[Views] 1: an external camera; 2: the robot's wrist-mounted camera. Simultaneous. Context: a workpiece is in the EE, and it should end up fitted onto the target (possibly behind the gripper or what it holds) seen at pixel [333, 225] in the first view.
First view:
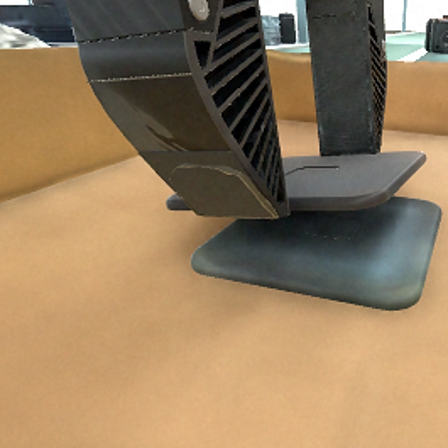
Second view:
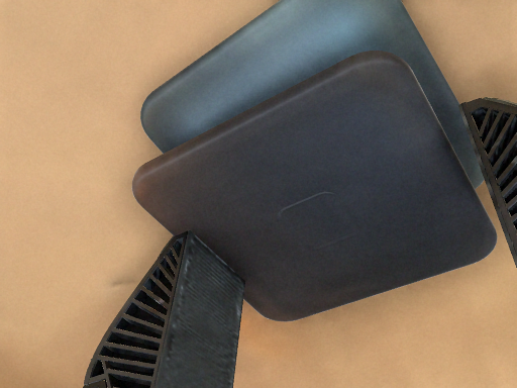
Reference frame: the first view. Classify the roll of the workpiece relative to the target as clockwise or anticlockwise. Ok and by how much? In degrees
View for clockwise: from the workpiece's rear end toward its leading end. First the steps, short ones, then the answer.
Across its leading end, its midline runs from [229, 181] to [410, 177]
Matched to the target, that would run from [225, 183] to [412, 175]
So it's rolled about 3° clockwise
Answer: Clockwise, 3°
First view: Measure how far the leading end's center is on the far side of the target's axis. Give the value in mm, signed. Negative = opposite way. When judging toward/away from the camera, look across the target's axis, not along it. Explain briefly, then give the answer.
The first view: leading end at [312, 179], target at [333, 225]
The second view: leading end at [318, 213], target at [316, 147]
Let g be the gap along the axis, d the offset away from the first view's camera, and s the offset to the right in the first view
s ≈ -6.9 mm
In the first view it looks 17.0 mm out along the axis: 0.89 g + 0.46 d + 0.01 s = 17.0
In the second view it looks -0.7 mm across the axis (right is positive): -0.63 d - 0.78 s = -0.7
Solving: g = 14.2 mm, d = 9.7 mm
Answer: +9.7
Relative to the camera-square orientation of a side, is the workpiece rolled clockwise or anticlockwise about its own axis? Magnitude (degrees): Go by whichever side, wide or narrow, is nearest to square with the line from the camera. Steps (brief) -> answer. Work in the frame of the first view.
Across its leading end, its midline runs from [229, 181] to [410, 177]
Square to the camera, that would run from [207, 193] to [409, 166]
So it's rolled about 28° clockwise
Answer: Clockwise, 28°
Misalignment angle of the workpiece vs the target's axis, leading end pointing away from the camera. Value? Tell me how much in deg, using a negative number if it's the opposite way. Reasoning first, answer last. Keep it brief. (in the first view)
If it were straight, the workpiece would be seen about 69° from end-on
It's seen about 79° from end-on
Its rear end leans 79 - 69 = 10° further from the camera, so its leading end points nearer to the camera
Answer: -10
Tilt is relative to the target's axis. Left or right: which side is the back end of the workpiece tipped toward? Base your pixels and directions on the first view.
Left
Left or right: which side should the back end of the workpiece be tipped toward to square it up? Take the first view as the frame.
Right
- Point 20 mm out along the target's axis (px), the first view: [332, 173]
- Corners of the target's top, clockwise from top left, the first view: [175, 261], [285, 179], [444, 200], [417, 306]
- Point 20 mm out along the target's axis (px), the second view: [319, 186]
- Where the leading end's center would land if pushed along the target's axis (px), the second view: [317, 184]
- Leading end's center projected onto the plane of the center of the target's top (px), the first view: [314, 214]
